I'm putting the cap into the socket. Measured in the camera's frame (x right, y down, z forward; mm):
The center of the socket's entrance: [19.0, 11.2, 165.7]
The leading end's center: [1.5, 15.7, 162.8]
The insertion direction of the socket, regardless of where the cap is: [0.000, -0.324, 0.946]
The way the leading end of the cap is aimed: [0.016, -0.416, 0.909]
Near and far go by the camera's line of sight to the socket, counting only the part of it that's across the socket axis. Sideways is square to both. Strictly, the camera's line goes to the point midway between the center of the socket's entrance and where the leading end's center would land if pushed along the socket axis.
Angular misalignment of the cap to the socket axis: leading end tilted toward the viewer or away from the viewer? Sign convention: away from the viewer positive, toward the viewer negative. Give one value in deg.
-5
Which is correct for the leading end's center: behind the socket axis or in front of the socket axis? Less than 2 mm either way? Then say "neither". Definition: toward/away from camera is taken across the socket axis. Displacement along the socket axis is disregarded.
neither
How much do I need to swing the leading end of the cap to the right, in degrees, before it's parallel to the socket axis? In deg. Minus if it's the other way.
-2
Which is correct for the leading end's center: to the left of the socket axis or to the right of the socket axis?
left
